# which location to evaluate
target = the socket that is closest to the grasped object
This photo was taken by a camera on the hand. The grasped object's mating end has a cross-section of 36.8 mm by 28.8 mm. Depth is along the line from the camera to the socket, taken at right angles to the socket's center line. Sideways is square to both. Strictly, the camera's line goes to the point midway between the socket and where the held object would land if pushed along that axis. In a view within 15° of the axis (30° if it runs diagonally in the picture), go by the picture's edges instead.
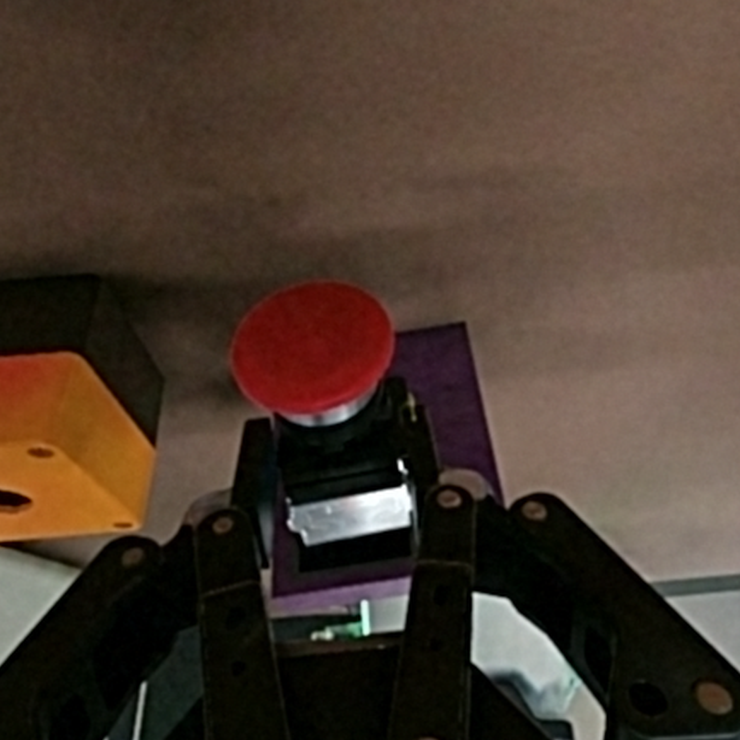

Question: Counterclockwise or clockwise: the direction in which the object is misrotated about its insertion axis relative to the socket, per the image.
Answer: counterclockwise
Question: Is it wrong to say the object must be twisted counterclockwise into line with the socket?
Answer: Yes
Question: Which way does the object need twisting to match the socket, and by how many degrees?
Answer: Clockwise, 3°
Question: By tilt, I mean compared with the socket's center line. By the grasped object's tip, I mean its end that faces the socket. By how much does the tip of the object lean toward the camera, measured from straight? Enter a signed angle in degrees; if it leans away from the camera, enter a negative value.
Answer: 6°
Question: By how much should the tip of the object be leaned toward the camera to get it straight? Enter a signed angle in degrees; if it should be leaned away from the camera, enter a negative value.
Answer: -6°
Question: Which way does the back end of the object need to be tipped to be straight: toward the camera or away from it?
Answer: The back end needs to be tipped toward the camera.
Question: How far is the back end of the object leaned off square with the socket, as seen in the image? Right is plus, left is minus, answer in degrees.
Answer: 7°
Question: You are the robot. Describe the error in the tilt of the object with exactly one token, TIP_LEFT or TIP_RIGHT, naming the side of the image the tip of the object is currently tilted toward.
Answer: TIP_LEFT
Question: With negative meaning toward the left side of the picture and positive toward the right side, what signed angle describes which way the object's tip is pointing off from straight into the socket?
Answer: -7°
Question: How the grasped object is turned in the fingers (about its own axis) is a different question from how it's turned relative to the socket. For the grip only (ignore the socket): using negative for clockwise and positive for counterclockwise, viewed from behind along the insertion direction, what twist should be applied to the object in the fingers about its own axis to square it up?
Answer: -3°
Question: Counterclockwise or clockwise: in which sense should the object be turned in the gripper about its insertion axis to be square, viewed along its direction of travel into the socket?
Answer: Clockwise
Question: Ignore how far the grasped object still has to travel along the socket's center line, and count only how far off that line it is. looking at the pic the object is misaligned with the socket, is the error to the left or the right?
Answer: to the right
